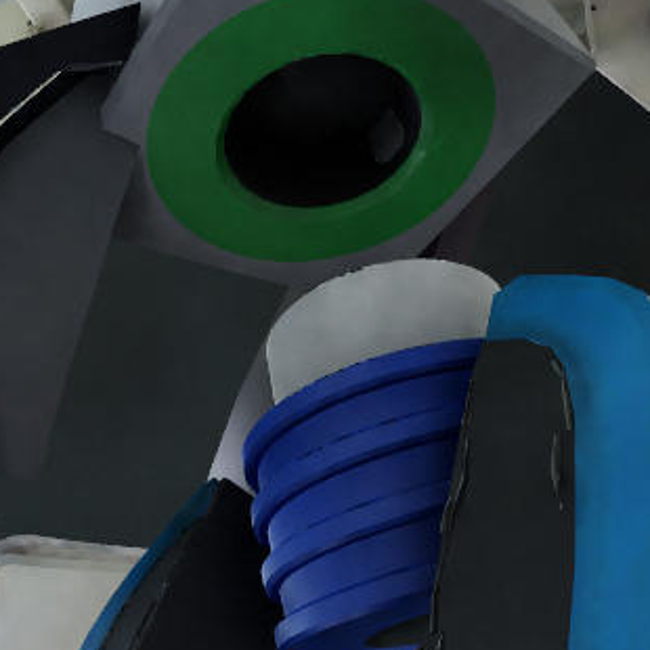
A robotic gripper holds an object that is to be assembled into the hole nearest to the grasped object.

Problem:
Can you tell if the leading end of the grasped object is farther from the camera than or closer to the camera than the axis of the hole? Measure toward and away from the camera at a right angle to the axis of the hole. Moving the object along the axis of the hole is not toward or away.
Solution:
Farther
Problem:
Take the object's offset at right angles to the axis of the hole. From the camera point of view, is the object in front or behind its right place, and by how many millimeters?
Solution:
Behind, 2.0 mm
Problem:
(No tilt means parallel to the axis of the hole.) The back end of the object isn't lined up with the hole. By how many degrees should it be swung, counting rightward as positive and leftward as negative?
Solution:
+3°
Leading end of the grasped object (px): (386, 331)
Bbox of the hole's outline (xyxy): [219, 55, 427, 218]
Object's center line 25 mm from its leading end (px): (438, 505)
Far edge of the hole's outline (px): (348, 212)
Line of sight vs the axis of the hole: 43°
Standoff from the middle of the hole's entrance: 35.8 mm
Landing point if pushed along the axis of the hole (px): (326, 153)
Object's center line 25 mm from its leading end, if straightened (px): (449, 501)
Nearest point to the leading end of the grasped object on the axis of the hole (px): (386, 322)
